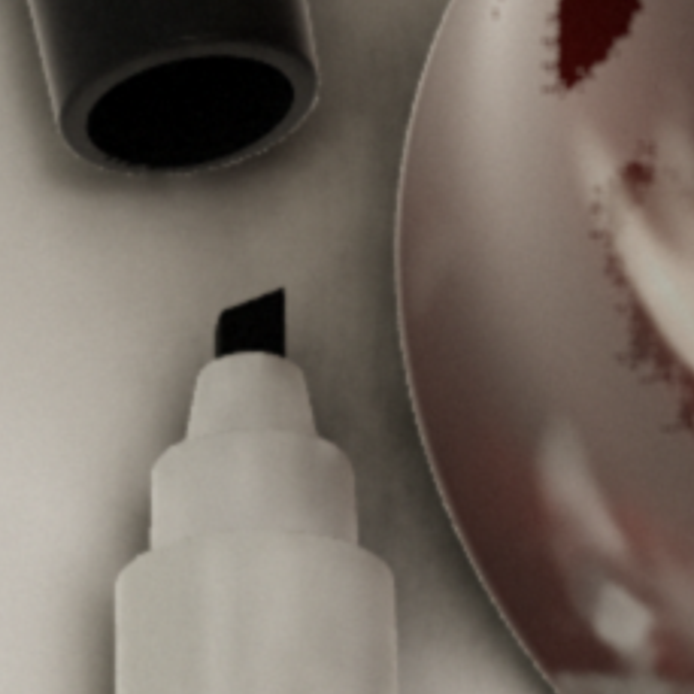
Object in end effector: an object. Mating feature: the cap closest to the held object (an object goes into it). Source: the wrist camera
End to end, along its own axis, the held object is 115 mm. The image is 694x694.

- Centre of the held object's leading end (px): [256, 296]
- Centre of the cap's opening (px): [189, 111]
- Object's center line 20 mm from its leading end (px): [263, 593]
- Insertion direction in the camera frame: [-0.17, -0.97, 0.20]
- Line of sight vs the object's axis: 59.9°
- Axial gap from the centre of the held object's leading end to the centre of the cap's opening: 12.3 mm
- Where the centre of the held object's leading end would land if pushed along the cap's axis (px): [222, 117]
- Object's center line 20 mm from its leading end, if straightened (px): [314, 599]

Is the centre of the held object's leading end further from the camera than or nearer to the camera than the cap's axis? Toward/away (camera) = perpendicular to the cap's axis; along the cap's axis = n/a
Further

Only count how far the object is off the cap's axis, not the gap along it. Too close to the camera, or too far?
Too far.

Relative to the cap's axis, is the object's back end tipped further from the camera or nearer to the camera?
Nearer

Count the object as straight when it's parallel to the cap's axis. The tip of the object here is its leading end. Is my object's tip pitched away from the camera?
Yes.

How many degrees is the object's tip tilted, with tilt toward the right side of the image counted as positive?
8.5°

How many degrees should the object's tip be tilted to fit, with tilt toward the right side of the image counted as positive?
-8.5°
